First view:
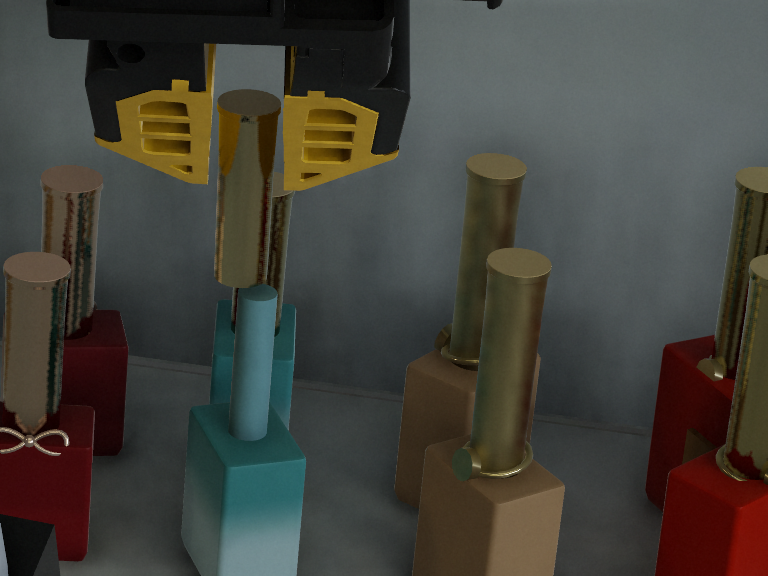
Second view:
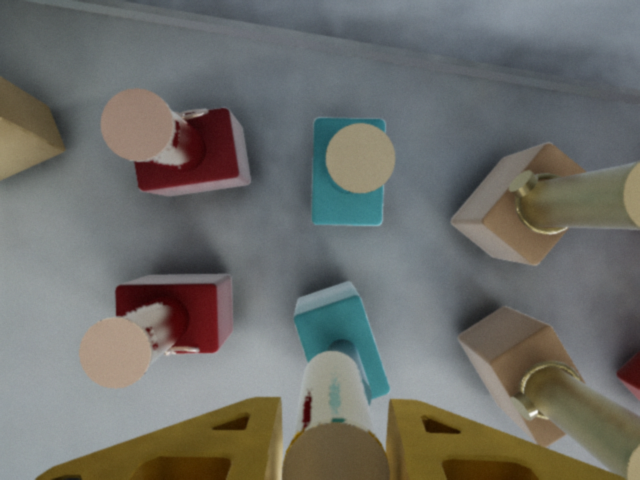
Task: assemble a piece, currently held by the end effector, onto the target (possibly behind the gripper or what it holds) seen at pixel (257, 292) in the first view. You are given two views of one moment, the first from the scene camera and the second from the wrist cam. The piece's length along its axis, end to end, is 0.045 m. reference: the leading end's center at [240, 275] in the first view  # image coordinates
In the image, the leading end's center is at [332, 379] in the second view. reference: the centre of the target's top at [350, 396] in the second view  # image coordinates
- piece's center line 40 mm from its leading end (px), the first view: [248, 121]
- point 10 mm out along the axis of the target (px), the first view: [260, 254]
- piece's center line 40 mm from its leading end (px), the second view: [335, 460]
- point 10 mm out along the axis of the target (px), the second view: [354, 412]
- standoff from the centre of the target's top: 2 mm
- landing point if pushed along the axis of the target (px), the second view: [331, 377]
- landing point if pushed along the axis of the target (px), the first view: [240, 282]
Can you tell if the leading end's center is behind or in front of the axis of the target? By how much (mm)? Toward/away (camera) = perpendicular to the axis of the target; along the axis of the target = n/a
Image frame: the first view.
behind, 4 mm
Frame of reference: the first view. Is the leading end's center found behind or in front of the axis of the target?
behind
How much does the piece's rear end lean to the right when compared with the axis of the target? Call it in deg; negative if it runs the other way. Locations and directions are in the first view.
-1
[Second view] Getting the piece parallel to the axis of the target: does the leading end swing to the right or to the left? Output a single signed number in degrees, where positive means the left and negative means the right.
1
